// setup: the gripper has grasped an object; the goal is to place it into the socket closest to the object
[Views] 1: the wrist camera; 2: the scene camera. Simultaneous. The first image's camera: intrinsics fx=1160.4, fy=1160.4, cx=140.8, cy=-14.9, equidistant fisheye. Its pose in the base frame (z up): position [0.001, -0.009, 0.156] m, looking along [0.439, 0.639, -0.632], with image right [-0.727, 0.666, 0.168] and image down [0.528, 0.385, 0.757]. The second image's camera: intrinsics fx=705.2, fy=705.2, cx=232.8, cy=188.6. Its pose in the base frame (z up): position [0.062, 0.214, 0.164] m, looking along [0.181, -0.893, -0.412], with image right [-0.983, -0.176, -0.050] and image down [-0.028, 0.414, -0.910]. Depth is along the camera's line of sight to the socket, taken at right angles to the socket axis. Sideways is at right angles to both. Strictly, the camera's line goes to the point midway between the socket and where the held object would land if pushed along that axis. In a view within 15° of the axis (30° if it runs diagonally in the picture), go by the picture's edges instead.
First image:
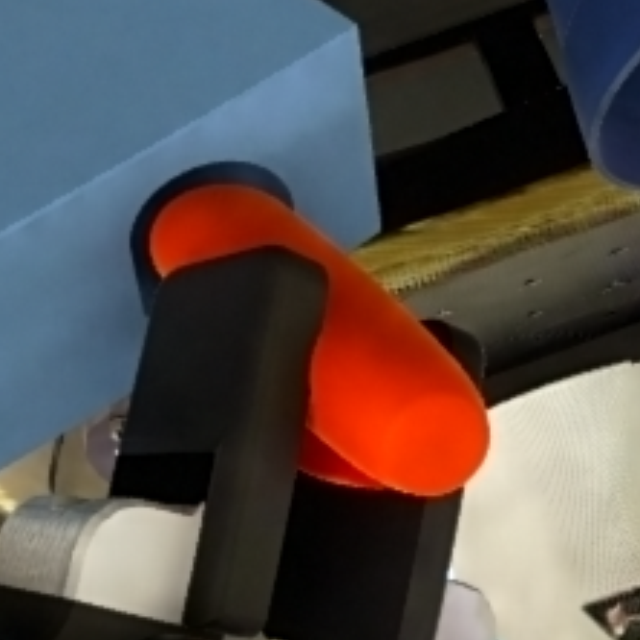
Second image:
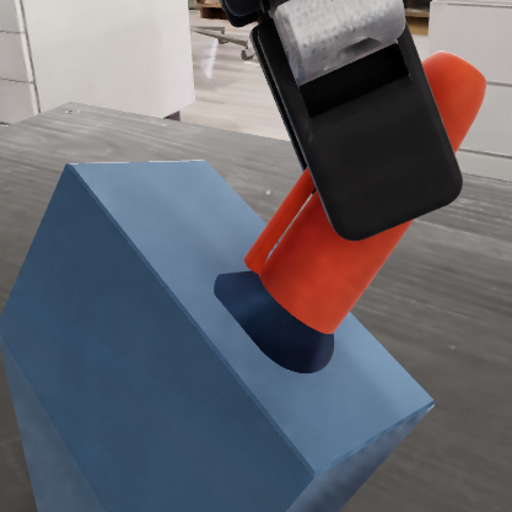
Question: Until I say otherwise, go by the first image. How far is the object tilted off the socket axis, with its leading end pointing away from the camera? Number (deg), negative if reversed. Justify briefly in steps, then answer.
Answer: If it were straight, the object would be seen about 52° from end-on
It's seen about 33° from end-on
Its back end leans 52 - 33 = 19° toward the camera, so its leading end points away from the camera
So: 19
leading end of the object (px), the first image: [226, 252]
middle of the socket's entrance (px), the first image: [212, 235]
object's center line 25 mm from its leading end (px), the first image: [314, 336]
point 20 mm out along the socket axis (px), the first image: [303, 324]
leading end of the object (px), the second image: [291, 298]
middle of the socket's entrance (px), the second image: [281, 314]
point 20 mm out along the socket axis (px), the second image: [337, 234]
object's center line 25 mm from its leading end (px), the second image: [371, 187]
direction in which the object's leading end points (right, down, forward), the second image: [-0.56, 0.82, 0.14]
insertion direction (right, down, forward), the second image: [-0.45, 0.78, 0.45]
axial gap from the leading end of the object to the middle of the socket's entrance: 3.9 mm
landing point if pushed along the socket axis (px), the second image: [281, 313]
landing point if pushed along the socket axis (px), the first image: [209, 235]
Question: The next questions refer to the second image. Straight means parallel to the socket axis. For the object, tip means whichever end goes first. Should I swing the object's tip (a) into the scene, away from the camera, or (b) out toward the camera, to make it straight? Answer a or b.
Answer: a
